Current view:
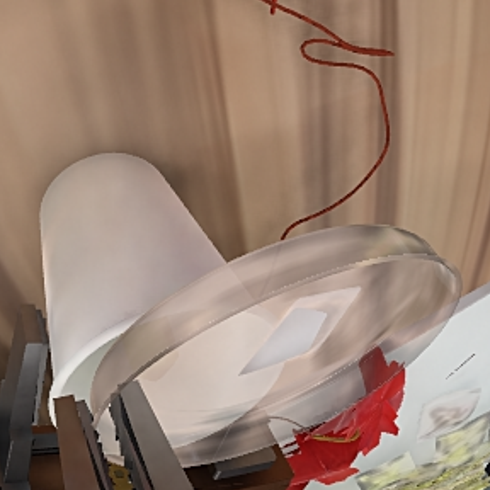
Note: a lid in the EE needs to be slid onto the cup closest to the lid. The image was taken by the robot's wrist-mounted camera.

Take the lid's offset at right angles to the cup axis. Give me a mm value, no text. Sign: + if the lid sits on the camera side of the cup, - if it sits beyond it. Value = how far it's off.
22.2
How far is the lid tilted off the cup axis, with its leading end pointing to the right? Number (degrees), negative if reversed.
3.1
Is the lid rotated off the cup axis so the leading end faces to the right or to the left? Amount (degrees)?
right, 3.1 deg
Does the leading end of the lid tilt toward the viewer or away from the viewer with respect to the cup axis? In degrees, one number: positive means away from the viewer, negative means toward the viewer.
-9.3
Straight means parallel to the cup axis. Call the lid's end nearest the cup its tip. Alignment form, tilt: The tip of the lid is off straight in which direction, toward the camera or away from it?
The tip is off straight by 9.3° toward the camera.
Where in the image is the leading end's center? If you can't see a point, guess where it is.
(270, 347)
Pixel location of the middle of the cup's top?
(174, 391)
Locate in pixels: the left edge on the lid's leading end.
(101, 413)
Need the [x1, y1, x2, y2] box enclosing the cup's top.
[49, 302, 289, 456]
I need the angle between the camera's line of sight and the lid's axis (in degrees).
67.0 deg
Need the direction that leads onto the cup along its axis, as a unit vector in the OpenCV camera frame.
[-0.34, -0.56, 0.76]
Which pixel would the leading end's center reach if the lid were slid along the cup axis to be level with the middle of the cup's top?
(246, 306)
